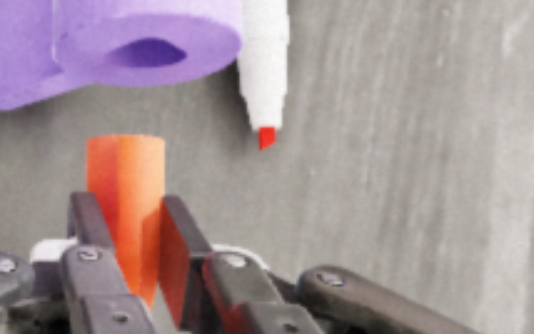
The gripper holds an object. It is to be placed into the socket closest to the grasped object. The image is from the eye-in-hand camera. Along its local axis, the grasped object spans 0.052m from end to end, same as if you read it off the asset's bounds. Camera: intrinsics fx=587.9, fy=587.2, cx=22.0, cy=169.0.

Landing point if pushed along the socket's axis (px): (125, 55)
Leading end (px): (125, 140)
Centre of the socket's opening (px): (144, 55)
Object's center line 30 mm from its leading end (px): (124, 242)
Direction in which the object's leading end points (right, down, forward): [0.04, -0.99, 0.14]
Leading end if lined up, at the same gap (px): (145, 140)
